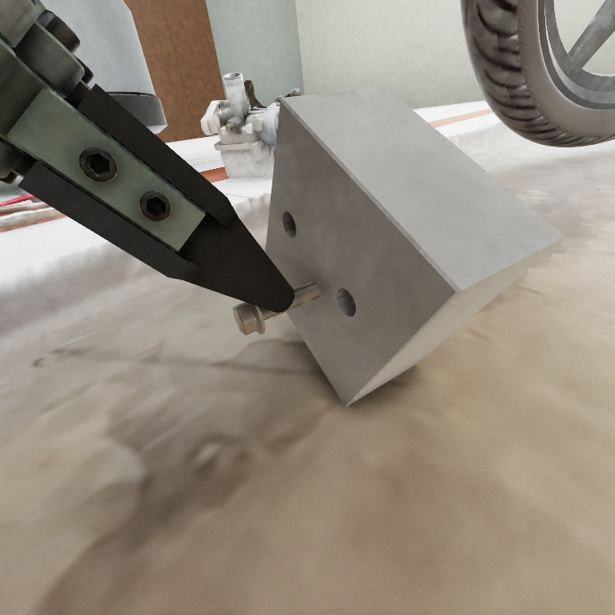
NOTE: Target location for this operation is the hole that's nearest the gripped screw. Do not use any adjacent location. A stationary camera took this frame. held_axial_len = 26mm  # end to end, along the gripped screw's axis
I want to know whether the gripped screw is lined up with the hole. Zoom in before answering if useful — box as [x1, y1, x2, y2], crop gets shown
[210, 190, 370, 350]
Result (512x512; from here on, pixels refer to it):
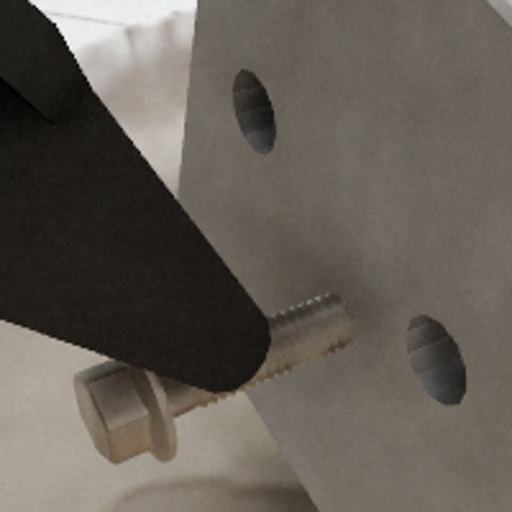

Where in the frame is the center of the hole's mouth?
(435, 360)

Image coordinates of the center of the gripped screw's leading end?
(342, 318)

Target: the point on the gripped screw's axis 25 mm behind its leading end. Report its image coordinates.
(106, 413)

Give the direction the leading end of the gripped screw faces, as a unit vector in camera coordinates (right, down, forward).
[0.85, -0.36, 0.40]

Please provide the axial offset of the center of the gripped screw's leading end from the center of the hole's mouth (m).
0.0036 m

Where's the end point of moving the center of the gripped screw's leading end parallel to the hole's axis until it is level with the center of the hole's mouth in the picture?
(372, 306)

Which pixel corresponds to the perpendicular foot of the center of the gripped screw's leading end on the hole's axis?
(403, 374)

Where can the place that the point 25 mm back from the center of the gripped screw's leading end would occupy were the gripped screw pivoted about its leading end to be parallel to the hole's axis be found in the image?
(107, 412)

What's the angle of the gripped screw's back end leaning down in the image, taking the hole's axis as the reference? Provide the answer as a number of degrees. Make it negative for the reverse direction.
0

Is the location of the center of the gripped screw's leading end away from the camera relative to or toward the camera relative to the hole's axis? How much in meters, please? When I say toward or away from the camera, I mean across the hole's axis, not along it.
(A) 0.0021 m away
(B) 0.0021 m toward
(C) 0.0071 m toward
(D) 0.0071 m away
D

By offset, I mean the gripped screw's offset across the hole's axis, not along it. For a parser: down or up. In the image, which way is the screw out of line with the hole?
up

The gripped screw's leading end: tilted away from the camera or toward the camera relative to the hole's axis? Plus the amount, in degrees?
toward, 1°
